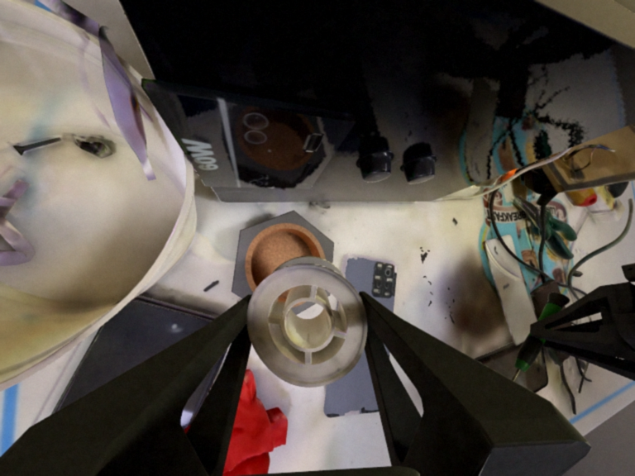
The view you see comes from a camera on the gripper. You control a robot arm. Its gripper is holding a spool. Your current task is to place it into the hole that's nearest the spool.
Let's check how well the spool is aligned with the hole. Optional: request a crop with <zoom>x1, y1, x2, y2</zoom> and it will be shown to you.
<zoom>160, 160, 400, 400</zoom>
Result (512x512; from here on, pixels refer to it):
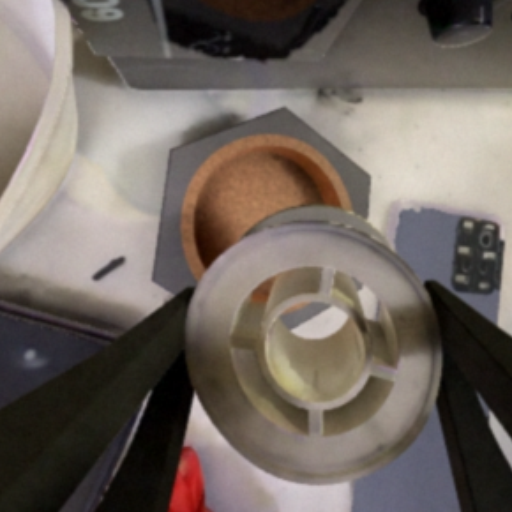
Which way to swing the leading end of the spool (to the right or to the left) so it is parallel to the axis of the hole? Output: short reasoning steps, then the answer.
Leading end at (314,304)
30 mm back along its center line: (313,345)
If it were straight, that would be at (355,331)
The difference has a component of 40.2 px to the left
At about 4.18 px/mm, that's 40.2 / 4.18 = 9.6 mm
Its tail end leans asin(9.6 / 30) = 19° that way, so its leading end points to the right
So: left
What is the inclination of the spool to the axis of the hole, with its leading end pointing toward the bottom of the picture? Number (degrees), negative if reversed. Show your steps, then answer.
Leading end at (314,304)
30 mm back along its center line: (313,345)
If it were straight, that would be at (355,331)
The difference has a component of 12.4 px toward the bottom of the picture
At about 4.6 px/mm, that's 12.4 / 4.6 = 2.7 mm
Its tail end leans asin(2.7 / 30) = 5° that way, so its leading end points toward the top of the picture
So: -5
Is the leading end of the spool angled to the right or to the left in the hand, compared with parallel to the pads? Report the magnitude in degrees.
0°
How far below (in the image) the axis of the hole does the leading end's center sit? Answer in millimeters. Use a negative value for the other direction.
+22.4
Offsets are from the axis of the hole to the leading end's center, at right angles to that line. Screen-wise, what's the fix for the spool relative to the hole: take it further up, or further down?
Take it further up on the screen.
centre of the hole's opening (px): (272,223)
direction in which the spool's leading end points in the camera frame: [-0.03, 0.01, 1.00]
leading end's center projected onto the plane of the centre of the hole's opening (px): (281,283)
